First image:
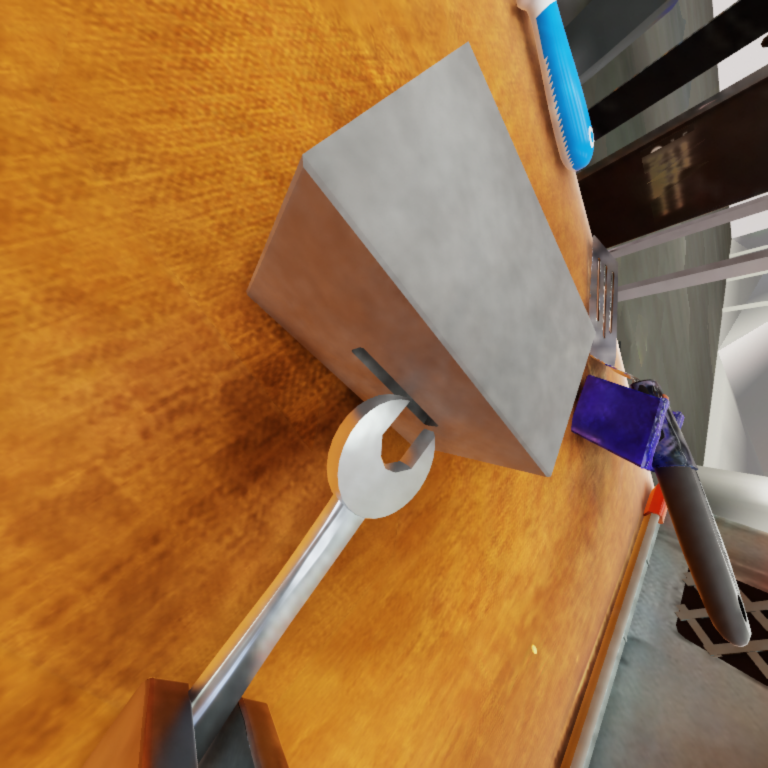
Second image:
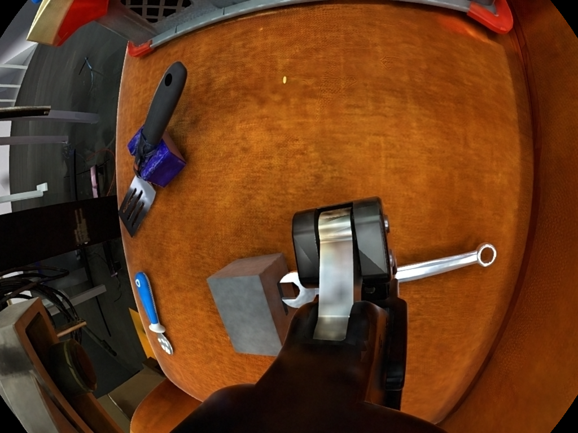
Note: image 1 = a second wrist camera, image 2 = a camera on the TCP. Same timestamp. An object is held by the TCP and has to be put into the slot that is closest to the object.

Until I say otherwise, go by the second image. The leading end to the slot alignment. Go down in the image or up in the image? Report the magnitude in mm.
6.1 mm down
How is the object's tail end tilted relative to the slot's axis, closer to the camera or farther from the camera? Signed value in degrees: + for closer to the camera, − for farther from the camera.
-6.0
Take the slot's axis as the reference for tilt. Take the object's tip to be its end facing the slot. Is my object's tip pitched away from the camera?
No.
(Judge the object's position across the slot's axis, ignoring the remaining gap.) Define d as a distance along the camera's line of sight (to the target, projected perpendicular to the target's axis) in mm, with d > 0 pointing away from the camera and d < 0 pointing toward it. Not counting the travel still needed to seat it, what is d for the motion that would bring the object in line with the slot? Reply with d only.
4.5
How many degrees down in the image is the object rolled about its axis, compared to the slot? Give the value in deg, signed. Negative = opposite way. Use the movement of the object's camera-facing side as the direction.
-8.8
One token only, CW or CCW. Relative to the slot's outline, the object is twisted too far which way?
CW
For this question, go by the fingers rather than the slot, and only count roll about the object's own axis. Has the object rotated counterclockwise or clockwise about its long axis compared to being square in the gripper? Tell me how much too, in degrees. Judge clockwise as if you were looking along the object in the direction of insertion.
8.4 deg clockwise
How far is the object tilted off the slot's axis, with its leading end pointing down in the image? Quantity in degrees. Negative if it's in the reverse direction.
1.0
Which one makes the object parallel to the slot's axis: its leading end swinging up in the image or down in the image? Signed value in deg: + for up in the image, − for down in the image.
1.0
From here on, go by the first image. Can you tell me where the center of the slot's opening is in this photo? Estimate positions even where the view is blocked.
[397, 390]
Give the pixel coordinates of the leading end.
[417, 411]
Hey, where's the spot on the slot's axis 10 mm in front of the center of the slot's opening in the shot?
[375, 424]
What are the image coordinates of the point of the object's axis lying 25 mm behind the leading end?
[355, 499]
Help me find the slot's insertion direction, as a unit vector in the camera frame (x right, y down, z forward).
[0.52, -0.76, 0.38]
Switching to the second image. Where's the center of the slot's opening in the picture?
[282, 298]
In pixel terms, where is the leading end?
[280, 291]
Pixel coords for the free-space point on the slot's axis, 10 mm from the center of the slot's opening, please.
[294, 298]
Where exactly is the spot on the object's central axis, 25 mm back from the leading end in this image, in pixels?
[312, 288]
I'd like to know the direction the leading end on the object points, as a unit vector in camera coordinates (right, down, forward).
[-0.95, 0.18, 0.26]
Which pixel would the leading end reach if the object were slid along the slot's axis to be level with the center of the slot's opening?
[279, 291]
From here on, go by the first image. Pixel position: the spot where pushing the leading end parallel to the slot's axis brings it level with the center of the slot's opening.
[419, 409]
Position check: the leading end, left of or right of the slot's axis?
right
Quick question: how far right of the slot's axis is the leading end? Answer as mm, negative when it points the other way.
6.9
